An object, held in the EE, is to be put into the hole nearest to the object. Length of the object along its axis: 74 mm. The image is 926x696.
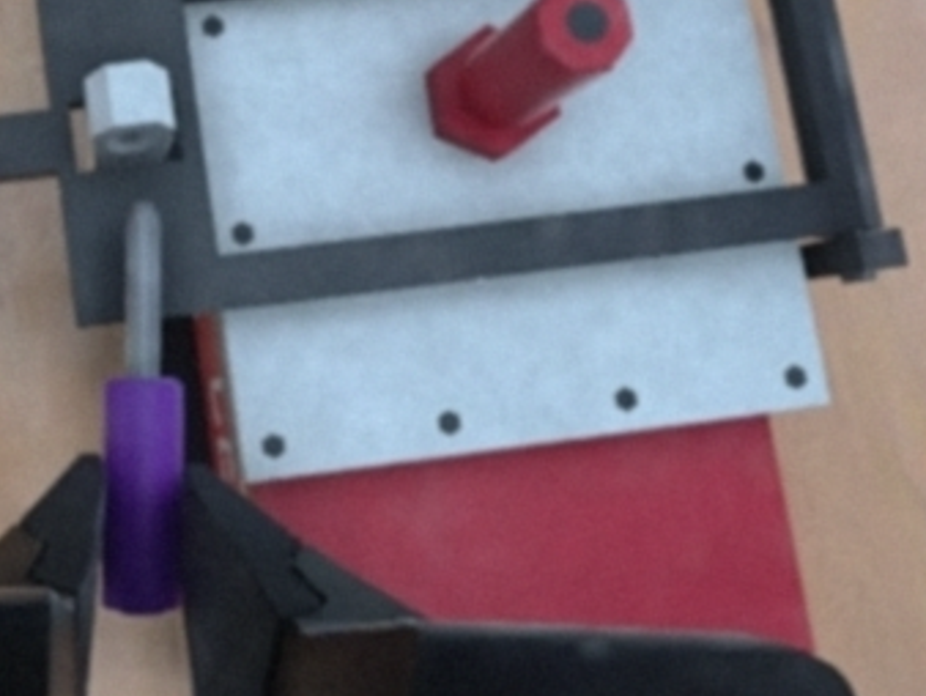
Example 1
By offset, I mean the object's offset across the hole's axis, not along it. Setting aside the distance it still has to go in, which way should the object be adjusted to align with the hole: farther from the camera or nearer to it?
Farther
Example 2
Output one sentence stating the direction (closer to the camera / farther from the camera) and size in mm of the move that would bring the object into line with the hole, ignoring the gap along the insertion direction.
Move it 3.4 mm farther from the camera.
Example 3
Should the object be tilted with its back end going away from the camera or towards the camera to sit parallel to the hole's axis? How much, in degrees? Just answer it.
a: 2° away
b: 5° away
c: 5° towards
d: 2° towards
b
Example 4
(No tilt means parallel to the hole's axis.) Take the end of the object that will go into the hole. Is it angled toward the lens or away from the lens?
Away from the lens
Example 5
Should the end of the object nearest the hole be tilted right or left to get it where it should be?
left
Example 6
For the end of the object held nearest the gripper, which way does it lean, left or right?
left
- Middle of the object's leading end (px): x=143, y=202
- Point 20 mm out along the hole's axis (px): x=145, y=240
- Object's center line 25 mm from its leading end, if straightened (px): x=160, y=331
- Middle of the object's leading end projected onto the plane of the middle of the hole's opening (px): x=134, y=134
